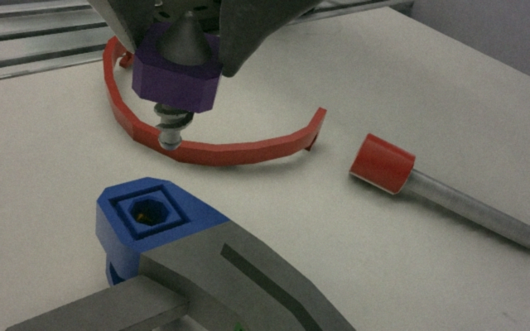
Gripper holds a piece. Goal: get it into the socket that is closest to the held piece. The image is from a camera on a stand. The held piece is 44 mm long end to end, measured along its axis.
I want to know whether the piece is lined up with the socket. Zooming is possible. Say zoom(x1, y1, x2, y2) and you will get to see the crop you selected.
zoom(40, 10, 250, 220)
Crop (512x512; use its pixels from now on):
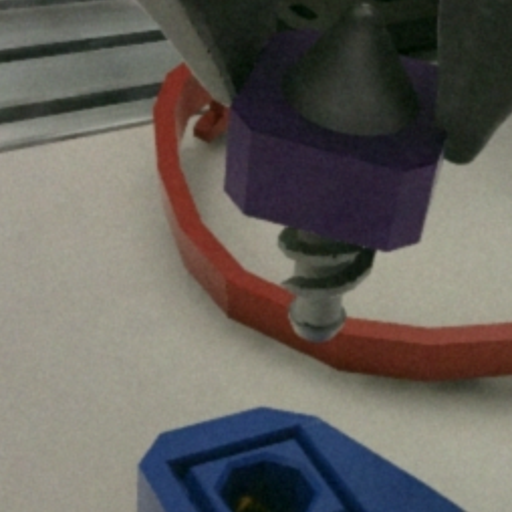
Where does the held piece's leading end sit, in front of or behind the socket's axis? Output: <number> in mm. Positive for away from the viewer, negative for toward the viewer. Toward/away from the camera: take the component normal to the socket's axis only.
2.2
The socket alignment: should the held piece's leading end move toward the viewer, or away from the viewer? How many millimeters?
Toward, 2.2 mm
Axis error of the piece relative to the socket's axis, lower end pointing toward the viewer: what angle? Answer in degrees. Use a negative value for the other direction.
-7
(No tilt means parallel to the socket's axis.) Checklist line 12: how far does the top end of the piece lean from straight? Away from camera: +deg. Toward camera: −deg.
-7°
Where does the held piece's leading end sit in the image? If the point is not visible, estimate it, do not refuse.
(315, 328)
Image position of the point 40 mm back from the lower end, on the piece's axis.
(359, 44)
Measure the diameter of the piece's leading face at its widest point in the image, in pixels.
51 px
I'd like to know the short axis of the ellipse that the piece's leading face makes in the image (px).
35 px
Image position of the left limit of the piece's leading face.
(289, 325)
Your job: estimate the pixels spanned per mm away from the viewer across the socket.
5.2
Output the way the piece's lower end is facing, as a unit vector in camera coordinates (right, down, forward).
[-0.25, 0.68, 0.69]
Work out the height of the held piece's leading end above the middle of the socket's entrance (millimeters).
26.1 mm
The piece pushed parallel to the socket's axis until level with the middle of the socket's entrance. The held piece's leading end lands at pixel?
(293, 479)
